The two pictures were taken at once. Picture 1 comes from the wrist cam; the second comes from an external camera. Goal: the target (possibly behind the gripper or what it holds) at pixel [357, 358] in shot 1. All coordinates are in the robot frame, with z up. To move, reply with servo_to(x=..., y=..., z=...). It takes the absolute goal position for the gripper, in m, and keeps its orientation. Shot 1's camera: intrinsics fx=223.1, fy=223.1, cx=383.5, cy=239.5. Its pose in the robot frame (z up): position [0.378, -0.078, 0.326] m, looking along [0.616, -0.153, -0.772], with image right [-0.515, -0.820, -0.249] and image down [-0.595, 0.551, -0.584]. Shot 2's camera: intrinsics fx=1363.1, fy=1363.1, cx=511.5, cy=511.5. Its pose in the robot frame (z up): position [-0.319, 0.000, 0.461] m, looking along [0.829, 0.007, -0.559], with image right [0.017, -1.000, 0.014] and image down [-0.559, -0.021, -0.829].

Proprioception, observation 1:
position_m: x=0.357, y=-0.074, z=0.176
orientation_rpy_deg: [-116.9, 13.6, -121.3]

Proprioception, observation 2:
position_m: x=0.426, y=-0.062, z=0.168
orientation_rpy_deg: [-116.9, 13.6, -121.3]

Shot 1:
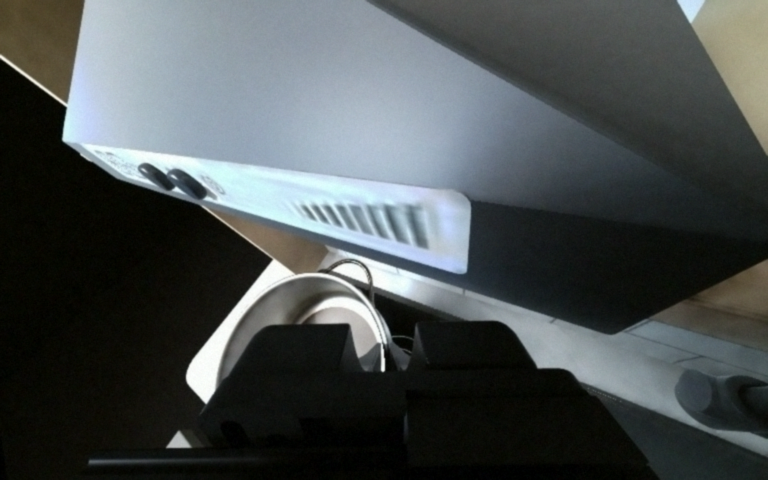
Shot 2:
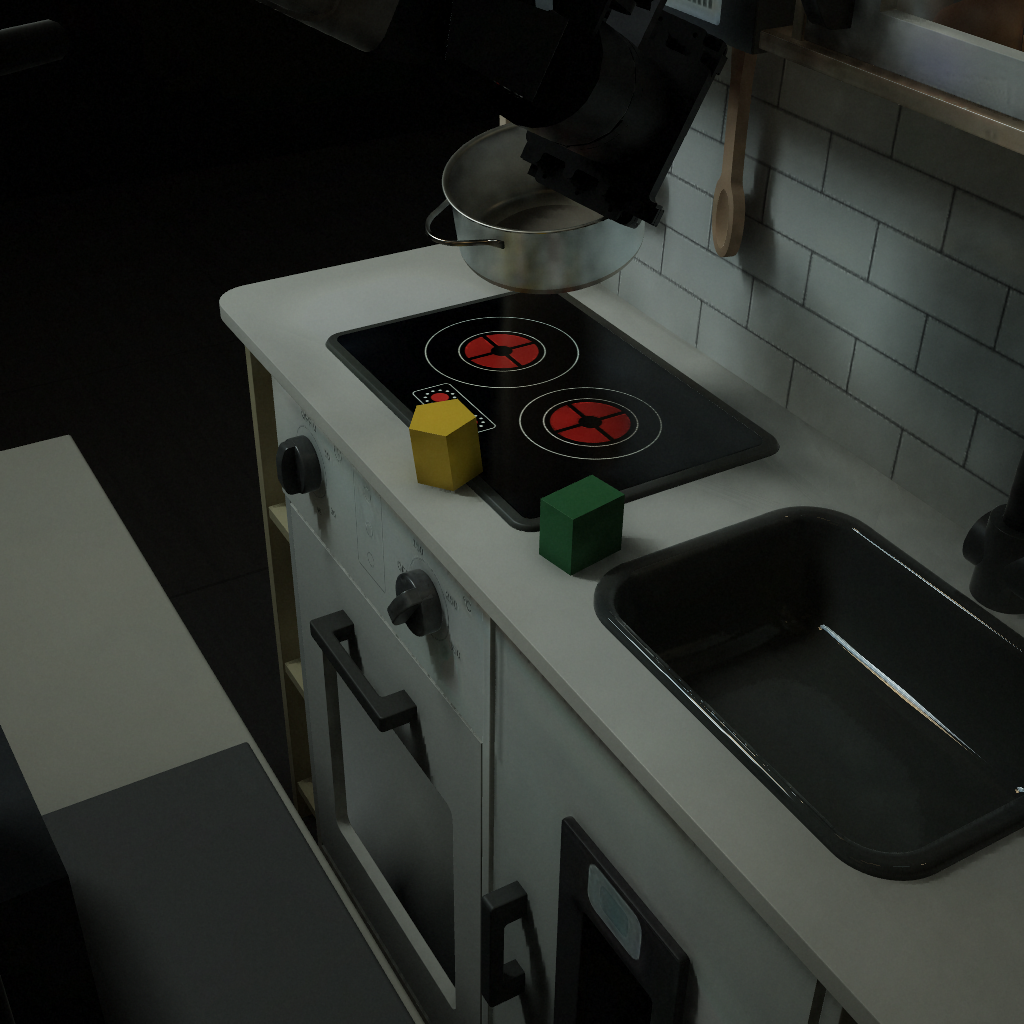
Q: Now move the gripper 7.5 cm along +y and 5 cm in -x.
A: servo_to(x=0.376, y=0.013, z=0.168)

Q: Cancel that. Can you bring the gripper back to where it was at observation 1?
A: servo_to(x=0.357, y=-0.074, z=0.176)
